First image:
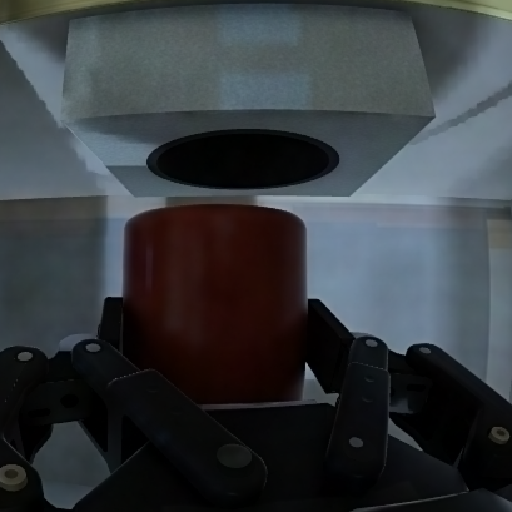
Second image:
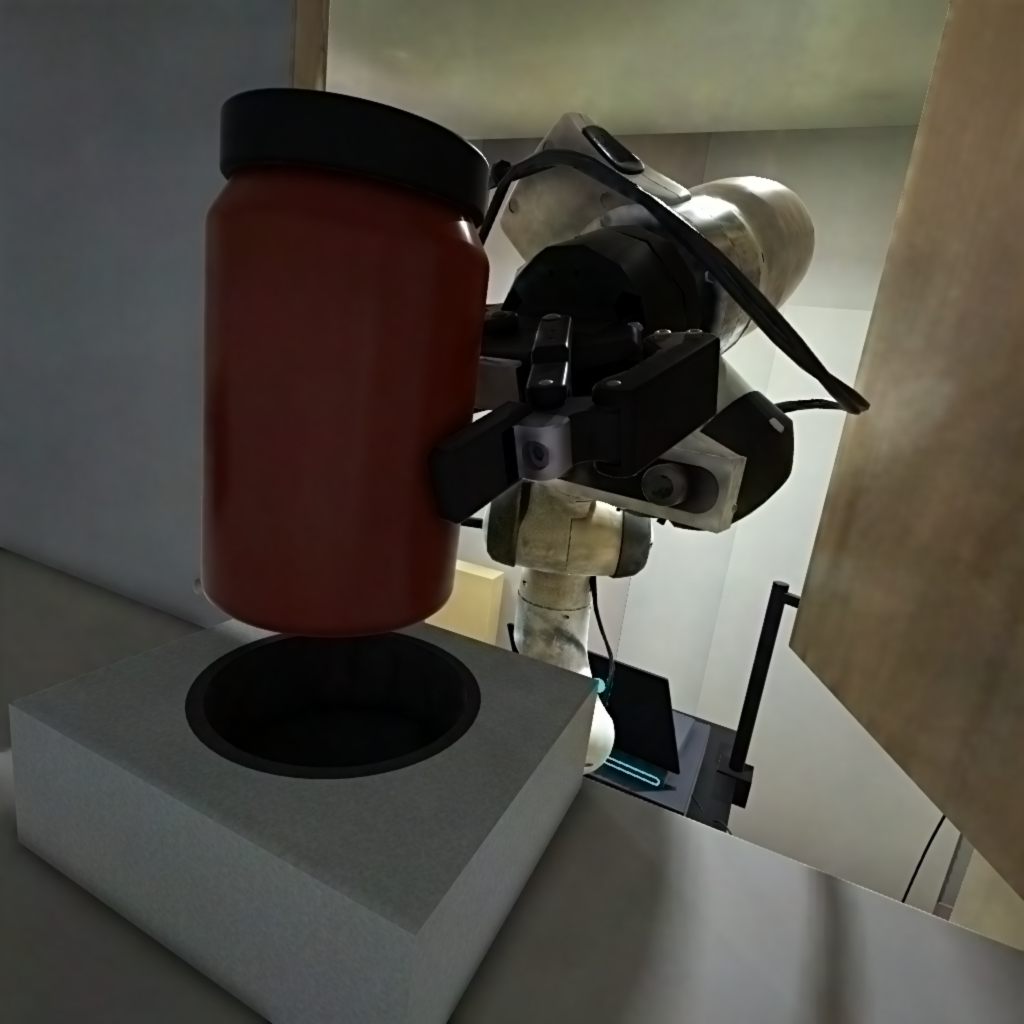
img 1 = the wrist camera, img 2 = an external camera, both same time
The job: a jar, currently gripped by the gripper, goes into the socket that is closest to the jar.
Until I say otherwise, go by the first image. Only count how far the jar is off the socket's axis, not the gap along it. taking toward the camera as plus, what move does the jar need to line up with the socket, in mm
-8 mm
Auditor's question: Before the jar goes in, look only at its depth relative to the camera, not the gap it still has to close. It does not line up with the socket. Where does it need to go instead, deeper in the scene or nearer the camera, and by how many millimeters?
Deeper in the scene, 8 mm
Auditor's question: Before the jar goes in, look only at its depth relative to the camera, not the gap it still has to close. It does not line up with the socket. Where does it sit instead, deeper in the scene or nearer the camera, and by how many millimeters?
Nearer the camera, 8 mm
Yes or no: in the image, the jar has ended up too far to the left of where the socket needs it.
Yes
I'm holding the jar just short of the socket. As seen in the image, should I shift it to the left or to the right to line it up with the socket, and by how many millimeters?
To the right, 12 mm
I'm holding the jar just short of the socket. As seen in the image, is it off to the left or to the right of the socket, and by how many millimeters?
To the left, 12 mm
